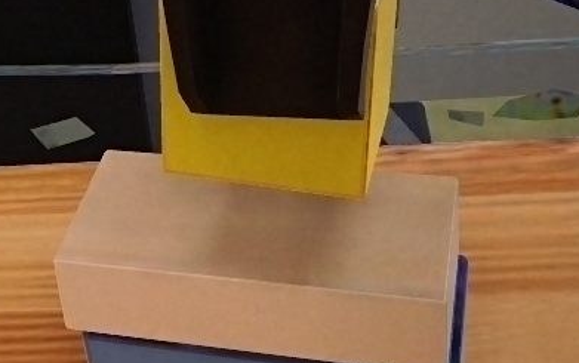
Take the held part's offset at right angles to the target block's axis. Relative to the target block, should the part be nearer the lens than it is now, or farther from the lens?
Farther

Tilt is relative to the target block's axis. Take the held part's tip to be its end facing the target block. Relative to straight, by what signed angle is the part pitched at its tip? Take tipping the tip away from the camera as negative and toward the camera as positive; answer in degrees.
+8°

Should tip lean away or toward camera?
away

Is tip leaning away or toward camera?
toward

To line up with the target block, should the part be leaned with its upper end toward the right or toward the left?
Its upper end should be leaned toward the left.

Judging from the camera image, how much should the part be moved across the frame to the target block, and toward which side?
4.3 mm toward the left
